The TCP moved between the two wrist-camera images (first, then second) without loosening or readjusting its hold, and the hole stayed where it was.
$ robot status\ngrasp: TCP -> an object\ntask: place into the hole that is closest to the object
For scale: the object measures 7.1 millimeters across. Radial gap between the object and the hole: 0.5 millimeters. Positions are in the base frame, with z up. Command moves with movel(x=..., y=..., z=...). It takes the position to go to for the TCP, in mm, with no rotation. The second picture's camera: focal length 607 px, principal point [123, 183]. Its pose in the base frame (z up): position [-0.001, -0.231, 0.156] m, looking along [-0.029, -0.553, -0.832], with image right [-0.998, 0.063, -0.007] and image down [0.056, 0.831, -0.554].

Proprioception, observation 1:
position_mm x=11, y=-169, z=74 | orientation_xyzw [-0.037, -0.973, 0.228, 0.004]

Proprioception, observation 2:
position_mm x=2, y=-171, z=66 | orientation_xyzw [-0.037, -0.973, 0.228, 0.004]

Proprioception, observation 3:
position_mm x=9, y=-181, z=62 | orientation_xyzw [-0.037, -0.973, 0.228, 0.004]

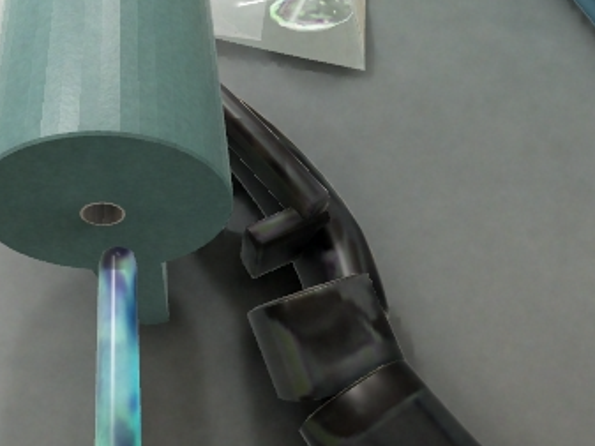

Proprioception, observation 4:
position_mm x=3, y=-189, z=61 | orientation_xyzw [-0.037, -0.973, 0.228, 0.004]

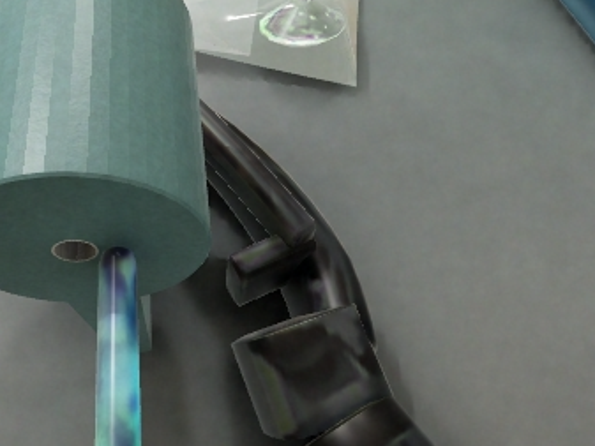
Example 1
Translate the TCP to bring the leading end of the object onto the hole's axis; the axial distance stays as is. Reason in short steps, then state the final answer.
Now at x=3, y=-189, z=61
Move by x=8, y=-1, z=0
x: 3 + 8 = 11
y: -189 - 1 = -190
z: 61 + 0 = 61
So: movel(x=11, y=-190, z=61)
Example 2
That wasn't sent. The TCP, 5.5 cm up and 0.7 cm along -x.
movel(x=-4, y=-189, z=116)
